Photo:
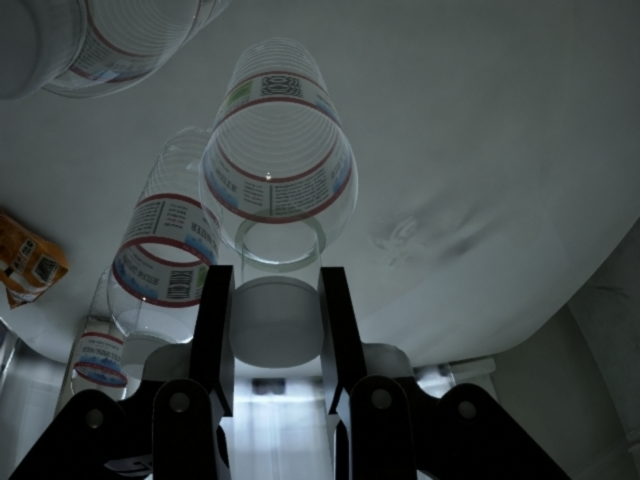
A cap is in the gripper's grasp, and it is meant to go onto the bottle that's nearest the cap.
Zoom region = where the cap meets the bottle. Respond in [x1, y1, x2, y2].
[170, 210, 390, 430]
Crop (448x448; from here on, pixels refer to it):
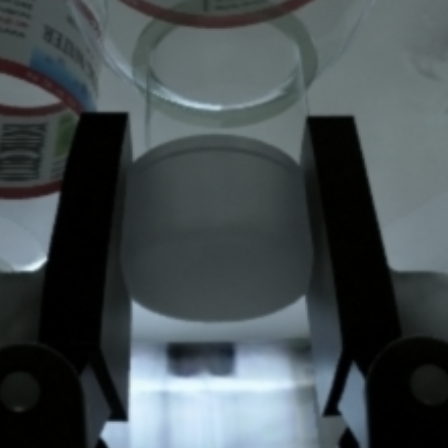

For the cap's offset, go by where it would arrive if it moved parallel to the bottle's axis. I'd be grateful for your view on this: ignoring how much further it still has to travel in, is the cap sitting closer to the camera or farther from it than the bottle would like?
farther

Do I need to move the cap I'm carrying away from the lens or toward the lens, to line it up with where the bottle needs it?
I need to move it toward the lens.

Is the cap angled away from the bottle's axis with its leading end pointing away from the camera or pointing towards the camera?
away
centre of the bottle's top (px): (224, 71)
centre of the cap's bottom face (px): (214, 198)
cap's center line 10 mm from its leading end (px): (216, 254)
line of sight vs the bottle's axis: 46°
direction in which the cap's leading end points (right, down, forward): [-0.11, -0.65, 0.75]
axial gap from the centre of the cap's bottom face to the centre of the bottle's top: 1.90 cm
